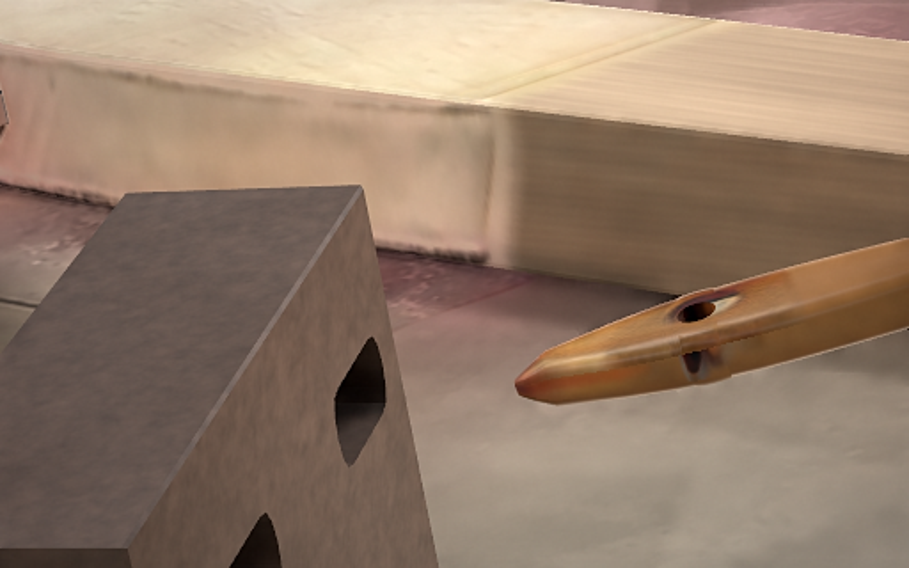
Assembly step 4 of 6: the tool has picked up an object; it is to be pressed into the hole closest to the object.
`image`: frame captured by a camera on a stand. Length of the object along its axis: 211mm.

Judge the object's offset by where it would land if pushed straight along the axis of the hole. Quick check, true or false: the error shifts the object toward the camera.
False
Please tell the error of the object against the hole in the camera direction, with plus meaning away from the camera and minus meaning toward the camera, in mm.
+3.5 mm
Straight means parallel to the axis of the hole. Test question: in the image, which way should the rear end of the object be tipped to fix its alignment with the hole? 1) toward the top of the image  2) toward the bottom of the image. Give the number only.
2
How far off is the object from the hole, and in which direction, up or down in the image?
1.8 mm up
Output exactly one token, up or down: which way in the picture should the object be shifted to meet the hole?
down
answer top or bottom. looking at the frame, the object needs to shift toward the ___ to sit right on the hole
bottom
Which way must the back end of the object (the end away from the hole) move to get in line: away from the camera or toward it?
Toward it
